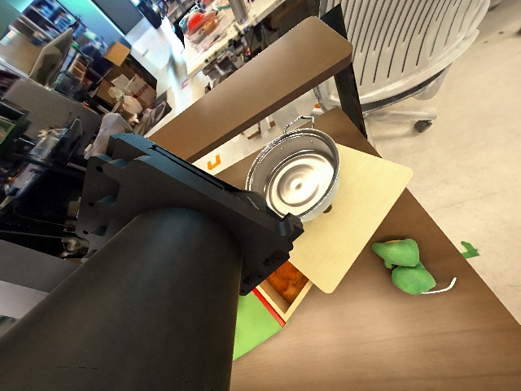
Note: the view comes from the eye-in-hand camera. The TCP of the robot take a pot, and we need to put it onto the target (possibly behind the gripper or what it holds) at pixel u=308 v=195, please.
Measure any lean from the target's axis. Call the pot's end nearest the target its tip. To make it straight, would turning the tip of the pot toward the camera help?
No
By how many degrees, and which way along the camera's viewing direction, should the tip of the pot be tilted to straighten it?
10° away from the camera
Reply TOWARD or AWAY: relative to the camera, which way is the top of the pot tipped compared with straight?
AWAY
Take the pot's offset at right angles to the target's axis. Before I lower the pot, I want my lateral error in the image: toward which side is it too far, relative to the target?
The left.
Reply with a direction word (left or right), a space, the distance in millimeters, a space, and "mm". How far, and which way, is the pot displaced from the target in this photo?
left 6 mm
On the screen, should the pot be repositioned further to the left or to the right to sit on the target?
It should be repositioned further to the right.
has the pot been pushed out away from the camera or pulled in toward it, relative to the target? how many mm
pushed out away from the camera, 7 mm
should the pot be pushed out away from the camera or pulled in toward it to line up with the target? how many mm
pulled in toward the camera, 7 mm
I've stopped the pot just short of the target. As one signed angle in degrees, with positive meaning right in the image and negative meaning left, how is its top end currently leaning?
-11°
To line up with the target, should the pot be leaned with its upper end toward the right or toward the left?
Its upper end should be leaned toward the right.
